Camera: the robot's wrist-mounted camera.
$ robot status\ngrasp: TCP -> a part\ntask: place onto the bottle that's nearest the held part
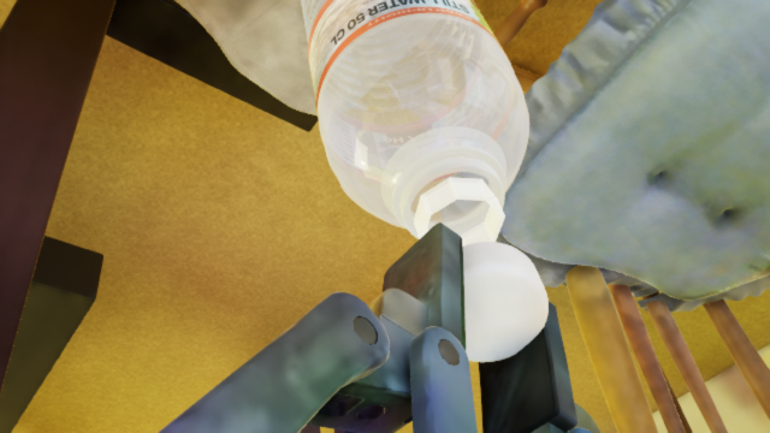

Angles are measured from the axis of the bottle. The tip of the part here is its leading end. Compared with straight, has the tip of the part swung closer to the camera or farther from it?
farther
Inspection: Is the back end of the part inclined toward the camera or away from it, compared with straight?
The back end is inclined 15° toward the camera.
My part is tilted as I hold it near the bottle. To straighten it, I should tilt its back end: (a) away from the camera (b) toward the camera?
a
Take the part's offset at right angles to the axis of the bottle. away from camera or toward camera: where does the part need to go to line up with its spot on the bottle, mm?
toward camera, 4 mm
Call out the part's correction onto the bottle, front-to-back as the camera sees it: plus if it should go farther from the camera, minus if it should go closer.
-4 mm
